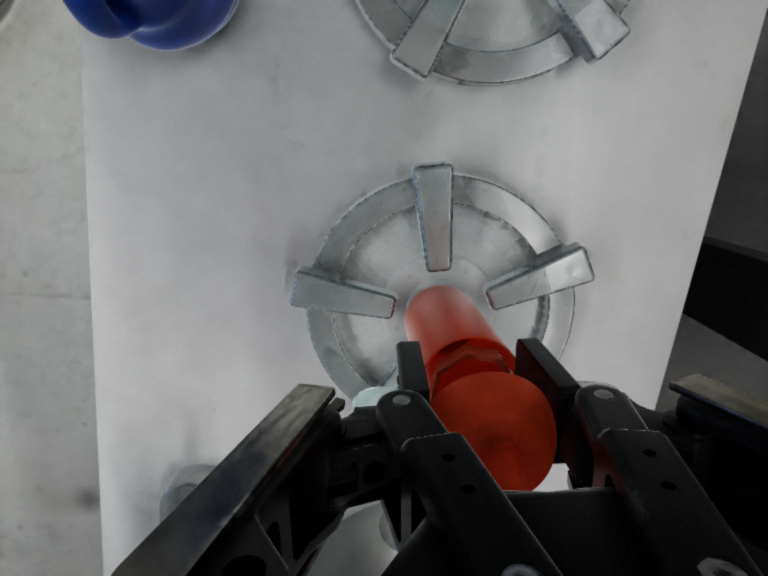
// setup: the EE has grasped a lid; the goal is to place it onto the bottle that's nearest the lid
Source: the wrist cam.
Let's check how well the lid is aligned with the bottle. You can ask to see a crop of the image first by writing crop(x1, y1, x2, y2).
crop(380, 310, 630, 560)
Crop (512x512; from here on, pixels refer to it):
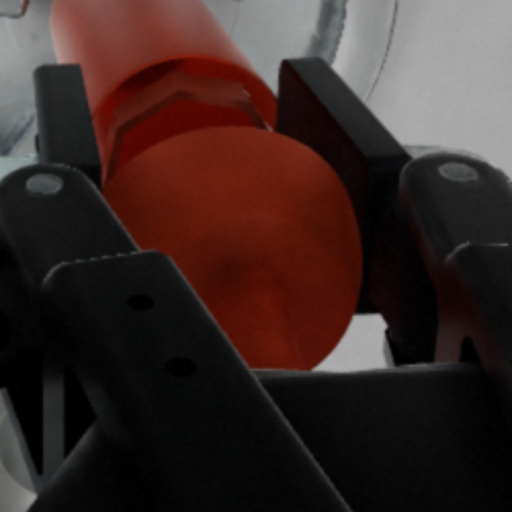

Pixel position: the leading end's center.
(217,242)

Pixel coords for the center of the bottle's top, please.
(195,175)

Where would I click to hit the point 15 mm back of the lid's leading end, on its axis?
(243,323)

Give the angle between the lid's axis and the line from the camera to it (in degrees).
39

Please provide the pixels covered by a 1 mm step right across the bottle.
6.4

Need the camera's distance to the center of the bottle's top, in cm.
17.6 cm

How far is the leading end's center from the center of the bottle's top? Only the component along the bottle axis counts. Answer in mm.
30 mm

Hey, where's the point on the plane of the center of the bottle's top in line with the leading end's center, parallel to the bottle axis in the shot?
(183,140)

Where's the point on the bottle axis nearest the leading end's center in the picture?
(230,283)

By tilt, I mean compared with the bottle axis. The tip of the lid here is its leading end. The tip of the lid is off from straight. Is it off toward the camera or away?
toward

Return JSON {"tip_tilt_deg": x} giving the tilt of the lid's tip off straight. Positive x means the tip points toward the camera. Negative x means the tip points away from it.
{"tip_tilt_deg": 7}

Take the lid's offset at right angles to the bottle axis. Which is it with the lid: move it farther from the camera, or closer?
Move it farther from the camera, 6 mm.

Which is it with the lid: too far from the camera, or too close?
Too close to the camera, 6 mm.
